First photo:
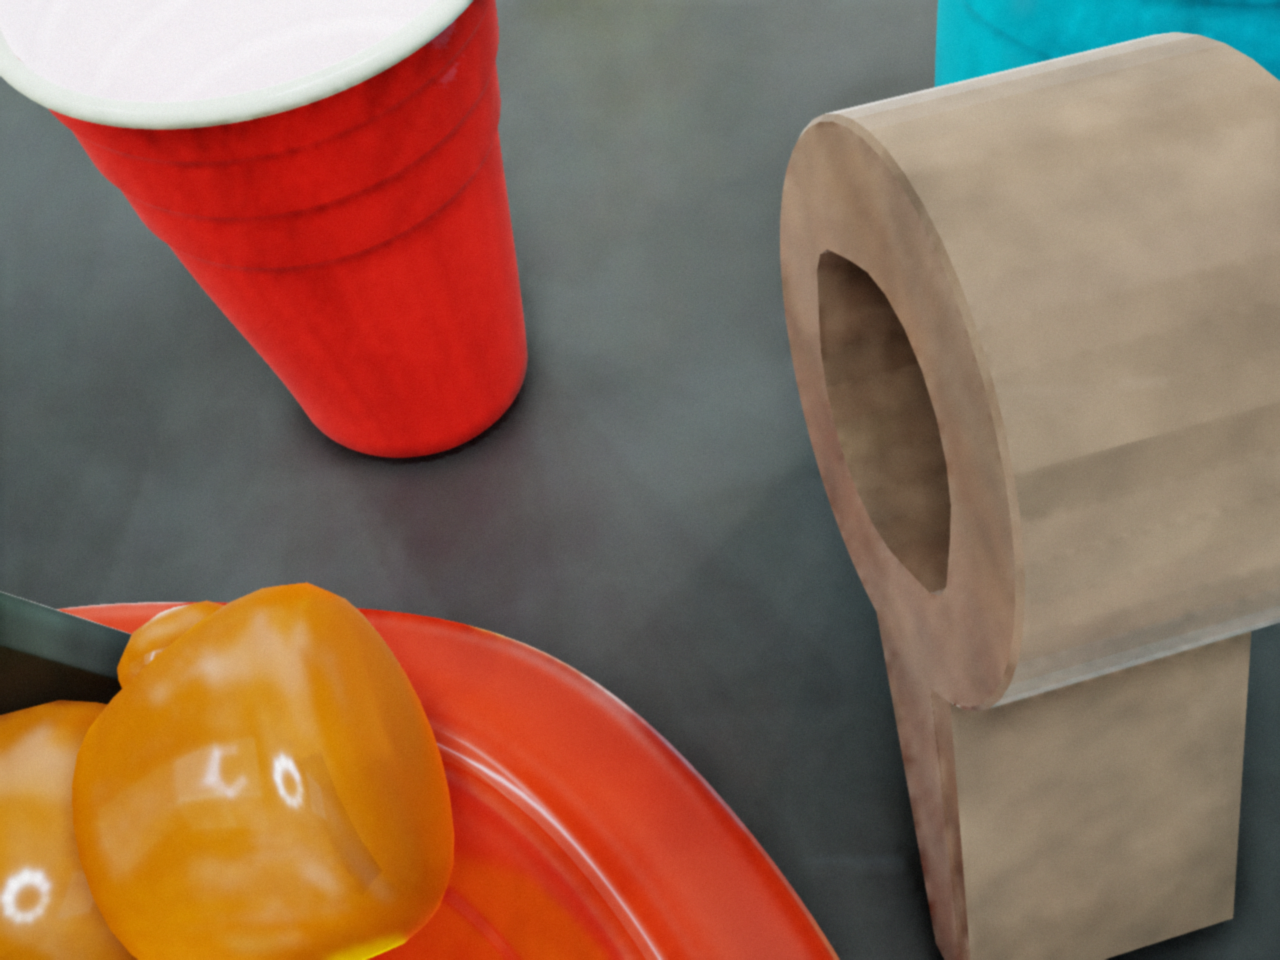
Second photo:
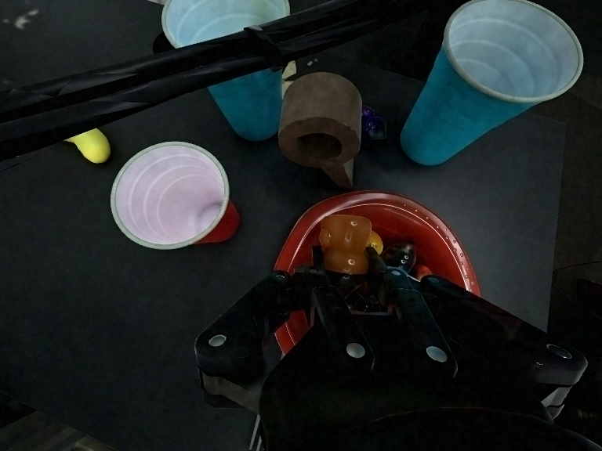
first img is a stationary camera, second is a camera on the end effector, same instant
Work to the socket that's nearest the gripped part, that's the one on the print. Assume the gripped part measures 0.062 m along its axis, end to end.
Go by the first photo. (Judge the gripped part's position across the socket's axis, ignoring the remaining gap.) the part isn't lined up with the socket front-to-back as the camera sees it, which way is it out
forward, toward the camera
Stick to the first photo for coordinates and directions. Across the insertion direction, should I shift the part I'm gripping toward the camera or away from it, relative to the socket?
I should shift it away from the camera.
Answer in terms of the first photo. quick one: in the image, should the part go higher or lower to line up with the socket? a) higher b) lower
a
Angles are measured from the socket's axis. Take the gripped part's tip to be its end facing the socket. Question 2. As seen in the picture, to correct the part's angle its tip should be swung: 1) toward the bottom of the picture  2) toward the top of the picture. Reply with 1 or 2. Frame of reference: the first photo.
1
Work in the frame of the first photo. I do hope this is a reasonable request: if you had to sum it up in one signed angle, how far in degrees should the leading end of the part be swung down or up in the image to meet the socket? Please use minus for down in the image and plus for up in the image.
-8.2°
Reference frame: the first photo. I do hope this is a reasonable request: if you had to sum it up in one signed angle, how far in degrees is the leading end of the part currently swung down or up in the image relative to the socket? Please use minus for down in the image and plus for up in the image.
+8.2°
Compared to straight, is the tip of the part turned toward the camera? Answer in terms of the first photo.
Yes
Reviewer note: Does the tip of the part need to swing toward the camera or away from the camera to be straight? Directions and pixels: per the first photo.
The tip needs to swing 9.3° away from the camera.
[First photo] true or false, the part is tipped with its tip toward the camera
true
